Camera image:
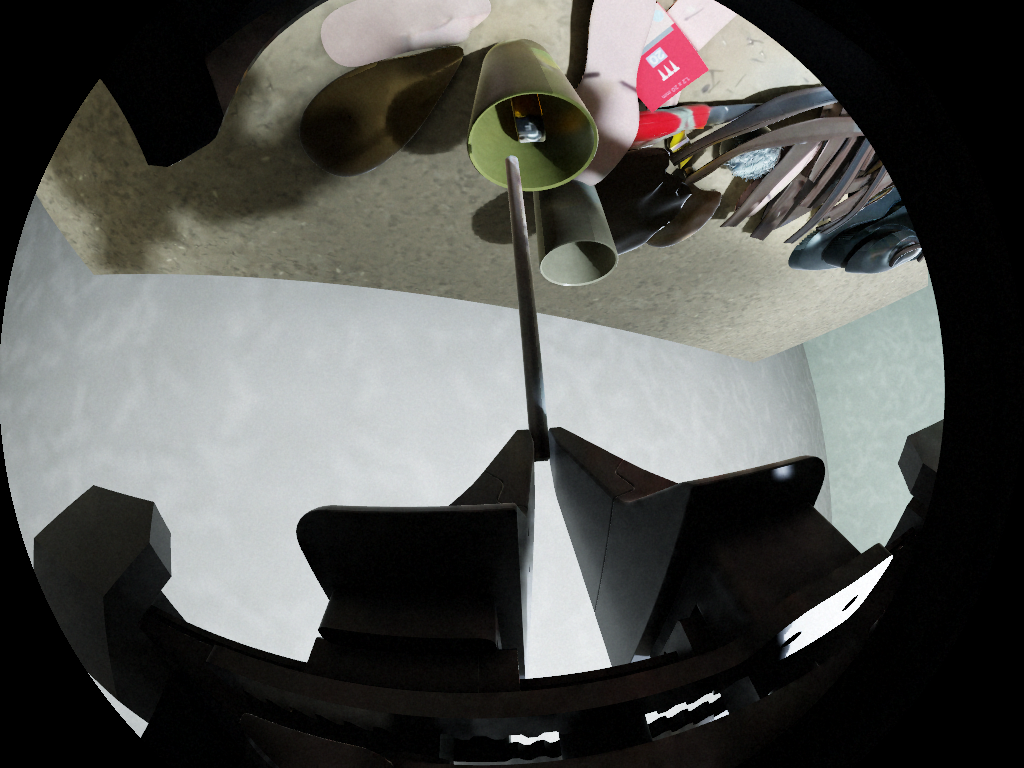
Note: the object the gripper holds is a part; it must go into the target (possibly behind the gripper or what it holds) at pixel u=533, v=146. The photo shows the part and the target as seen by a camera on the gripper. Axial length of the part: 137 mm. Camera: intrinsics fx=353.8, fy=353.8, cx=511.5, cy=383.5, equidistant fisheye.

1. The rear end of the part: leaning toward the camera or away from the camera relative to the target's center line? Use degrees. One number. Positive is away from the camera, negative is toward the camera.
+1
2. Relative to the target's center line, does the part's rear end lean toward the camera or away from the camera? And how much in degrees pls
Away, 1 deg
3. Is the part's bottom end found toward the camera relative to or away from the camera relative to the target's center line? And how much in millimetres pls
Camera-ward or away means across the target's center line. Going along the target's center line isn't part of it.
Toward, 13.9 mm
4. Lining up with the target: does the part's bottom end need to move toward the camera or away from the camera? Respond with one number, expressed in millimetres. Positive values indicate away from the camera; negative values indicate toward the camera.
+13.9
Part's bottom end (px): (511, 159)
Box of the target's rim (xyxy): [470, 93, 594, 189]
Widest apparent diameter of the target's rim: 125 px
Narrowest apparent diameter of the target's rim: 95 px
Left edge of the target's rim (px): (471, 155)
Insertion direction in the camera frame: [-0.06, -0.96, 0.28]
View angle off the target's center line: 35 deg
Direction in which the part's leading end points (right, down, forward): [-0.07, -0.96, 0.27]
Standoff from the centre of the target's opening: 28.6 mm
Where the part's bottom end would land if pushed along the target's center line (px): (508, 129)
